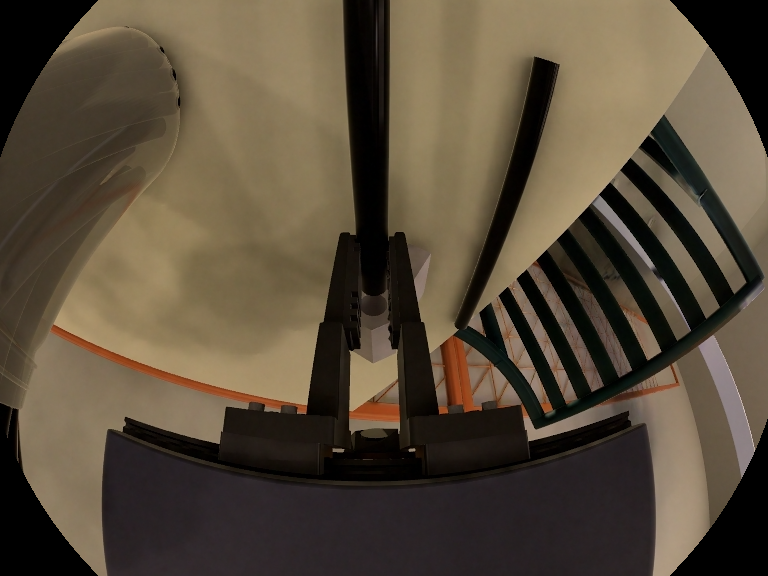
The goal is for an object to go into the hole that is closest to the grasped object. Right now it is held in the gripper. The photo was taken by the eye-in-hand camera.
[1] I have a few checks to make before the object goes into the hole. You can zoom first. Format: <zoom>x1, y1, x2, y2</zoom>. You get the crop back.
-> <zoom>290, 140, 480, 330</zoom>
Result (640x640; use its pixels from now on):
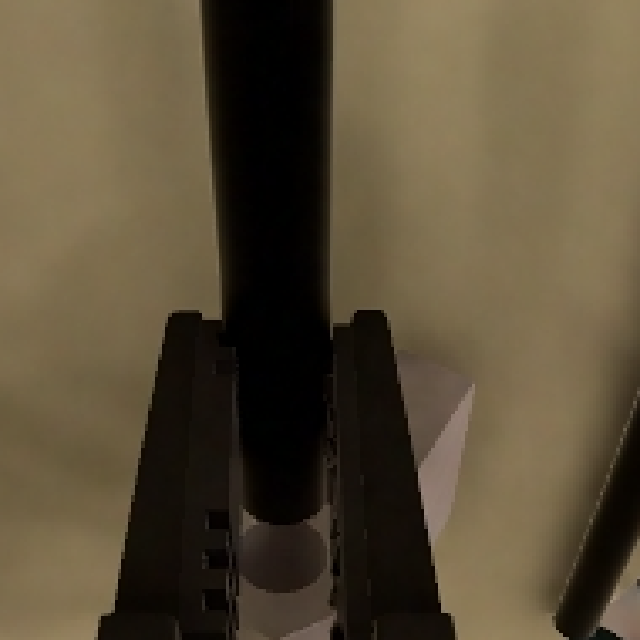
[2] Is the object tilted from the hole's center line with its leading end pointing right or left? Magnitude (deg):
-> right, 1°
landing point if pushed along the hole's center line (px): (285, 577)
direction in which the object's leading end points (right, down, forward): [0.00, 0.65, 0.76]
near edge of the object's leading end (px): (284, 526)
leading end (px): (283, 490)
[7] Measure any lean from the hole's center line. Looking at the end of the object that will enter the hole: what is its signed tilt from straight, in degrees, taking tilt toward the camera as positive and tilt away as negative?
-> 2°
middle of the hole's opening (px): (281, 554)
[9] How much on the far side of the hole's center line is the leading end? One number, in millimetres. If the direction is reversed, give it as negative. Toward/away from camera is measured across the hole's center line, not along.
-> -4.1
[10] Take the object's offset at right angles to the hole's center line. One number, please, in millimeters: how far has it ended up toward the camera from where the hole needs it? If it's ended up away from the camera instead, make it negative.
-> +4.1 mm
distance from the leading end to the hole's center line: 4.2 mm
